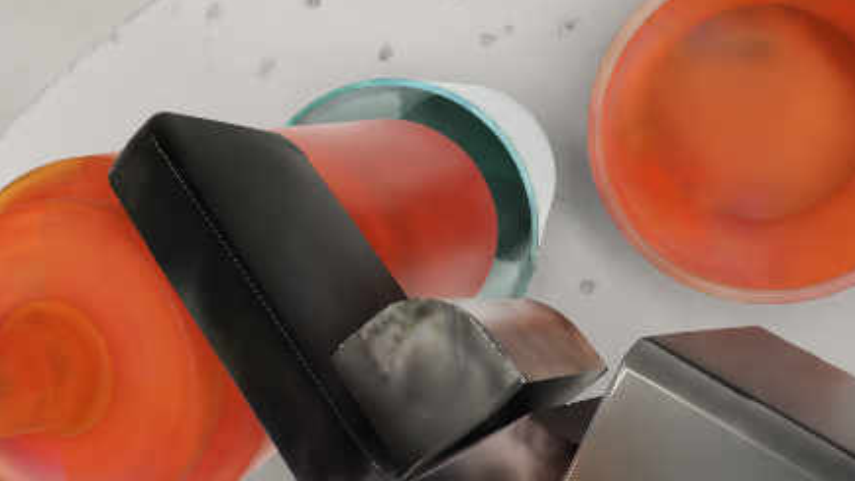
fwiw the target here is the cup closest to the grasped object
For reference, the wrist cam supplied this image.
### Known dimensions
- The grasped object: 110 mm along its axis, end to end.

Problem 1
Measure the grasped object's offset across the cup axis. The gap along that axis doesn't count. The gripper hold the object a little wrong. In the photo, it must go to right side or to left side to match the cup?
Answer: Left side

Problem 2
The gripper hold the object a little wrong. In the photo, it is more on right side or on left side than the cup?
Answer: Right side

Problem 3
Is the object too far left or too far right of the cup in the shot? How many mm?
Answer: Right, 1.4 mm

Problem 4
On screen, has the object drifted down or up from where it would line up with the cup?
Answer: Up

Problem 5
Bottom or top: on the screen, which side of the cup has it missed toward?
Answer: top

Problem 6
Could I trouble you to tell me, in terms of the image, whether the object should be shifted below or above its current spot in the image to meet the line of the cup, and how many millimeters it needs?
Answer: Below, 1.1 mm
